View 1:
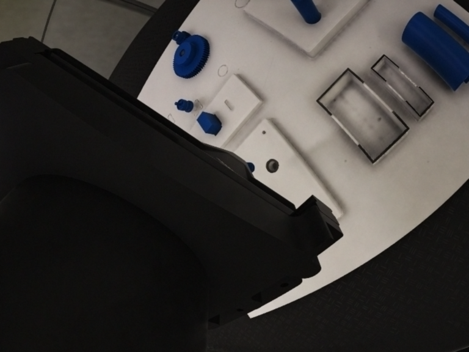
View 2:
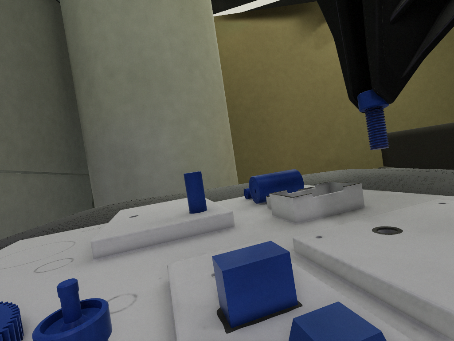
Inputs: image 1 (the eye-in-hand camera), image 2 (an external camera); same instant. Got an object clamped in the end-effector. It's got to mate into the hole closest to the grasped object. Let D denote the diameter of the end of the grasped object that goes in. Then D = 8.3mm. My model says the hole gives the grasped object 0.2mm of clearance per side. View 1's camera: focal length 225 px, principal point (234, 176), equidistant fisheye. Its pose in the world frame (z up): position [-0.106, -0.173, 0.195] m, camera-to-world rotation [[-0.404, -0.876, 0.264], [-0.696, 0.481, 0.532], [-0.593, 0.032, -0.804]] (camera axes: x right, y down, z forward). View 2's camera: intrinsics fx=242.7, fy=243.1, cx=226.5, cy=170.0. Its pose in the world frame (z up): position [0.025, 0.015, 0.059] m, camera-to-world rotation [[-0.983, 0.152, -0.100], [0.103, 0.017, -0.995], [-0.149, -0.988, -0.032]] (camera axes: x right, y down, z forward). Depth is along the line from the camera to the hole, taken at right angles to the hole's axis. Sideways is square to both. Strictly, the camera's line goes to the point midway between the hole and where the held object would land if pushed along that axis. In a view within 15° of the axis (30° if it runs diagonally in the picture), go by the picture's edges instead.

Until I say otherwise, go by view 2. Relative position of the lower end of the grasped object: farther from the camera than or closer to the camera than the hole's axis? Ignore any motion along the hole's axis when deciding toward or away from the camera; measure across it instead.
farther

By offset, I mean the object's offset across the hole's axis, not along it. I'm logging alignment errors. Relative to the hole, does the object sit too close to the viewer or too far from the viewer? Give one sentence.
It sits too far from the viewer.

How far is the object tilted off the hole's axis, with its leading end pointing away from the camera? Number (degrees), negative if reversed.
-5.9

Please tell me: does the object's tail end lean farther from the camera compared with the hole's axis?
yes

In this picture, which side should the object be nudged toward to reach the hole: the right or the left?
It should be nudged toward the left.

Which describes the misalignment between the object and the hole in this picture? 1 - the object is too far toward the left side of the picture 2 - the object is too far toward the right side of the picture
2
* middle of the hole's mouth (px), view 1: (272, 165)
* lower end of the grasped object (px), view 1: (249, 167)
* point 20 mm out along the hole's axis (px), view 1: (261, 165)
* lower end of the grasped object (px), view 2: (379, 148)
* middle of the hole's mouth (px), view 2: (386, 230)
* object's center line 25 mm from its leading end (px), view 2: (373, 98)
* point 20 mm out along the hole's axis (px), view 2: (381, 190)
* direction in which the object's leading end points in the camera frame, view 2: [0.10, 0.99, -0.06]
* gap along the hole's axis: 40.0 mm
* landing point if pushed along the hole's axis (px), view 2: (390, 229)
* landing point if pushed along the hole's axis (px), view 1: (273, 167)

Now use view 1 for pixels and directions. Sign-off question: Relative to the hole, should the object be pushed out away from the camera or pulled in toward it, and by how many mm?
Out away from the camera, 1.5 mm

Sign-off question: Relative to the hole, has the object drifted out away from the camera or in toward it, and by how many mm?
In toward the camera, 1.5 mm
